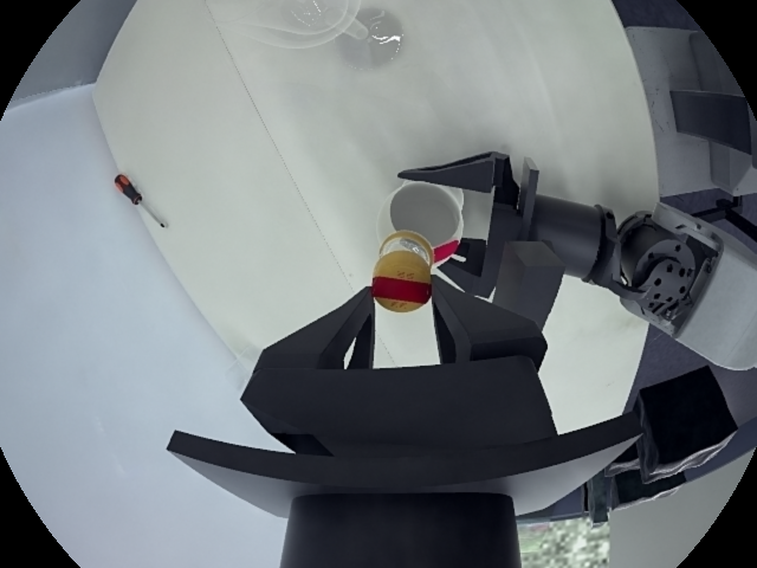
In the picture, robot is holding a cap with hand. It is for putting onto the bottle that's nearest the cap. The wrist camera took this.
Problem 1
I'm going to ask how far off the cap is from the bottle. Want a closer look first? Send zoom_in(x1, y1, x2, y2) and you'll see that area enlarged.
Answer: zoom_in(340, 210, 460, 330)
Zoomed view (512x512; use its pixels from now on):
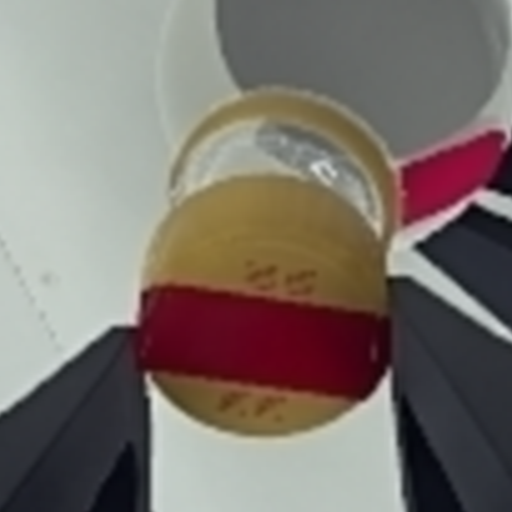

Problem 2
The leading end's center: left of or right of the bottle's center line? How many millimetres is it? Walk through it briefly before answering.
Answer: Leading end at [264, 282], bottle at [257, 260]
Gap along the axis ≈ 5.5 mm
Pushed straight on, it lands at [274, 258]
Its miss has a component of 14.7 px right
Scale that way ≈ 8.04 px/mm
Offset = 14.7 / 8.04 = 1.8 mm
Answer: right, 1.8 mm

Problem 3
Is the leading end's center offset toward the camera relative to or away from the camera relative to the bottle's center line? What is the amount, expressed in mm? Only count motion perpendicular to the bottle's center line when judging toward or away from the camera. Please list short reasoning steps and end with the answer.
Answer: Leading end at [264, 282], bottle at [257, 260]
Gap along the axis ≈ 5.5 mm
Pushed straight on, it lands at [274, 258]
Its miss has a component of 7.7 px toward the camera
Scale that way ≈ 6.7 px/mm
Offset = 7.7 / 6.7 = 1.1 mm
Answer: toward, 1.1 mm

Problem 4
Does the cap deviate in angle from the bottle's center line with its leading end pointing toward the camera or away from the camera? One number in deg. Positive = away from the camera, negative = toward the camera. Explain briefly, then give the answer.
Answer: Leading end at [264, 282]
10 mm back along its center line: [265, 329]
If it were straight, that would be at [246, 328]
The difference has a component of 4.8 px toward the camera
At about 7.06 px/mm, that's 4.8 / 7.06 = 0.7 mm
Its tail end leans asin(0.7 / 10) = 4° that way, so its leading end points away from the camera
Answer: 4

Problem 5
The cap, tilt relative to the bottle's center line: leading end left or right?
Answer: left

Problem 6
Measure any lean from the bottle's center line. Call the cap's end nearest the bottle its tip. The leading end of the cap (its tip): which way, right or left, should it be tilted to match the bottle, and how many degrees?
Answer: Right, 12°

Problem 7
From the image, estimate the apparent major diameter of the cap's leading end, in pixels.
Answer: 245 px

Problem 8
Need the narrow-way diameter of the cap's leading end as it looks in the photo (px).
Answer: 207 px

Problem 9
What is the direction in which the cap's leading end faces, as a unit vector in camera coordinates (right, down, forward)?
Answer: [0.06, -0.56, 0.82]

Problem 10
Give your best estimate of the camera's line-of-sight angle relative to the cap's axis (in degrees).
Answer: 33°

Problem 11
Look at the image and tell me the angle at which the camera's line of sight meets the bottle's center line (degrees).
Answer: 34°
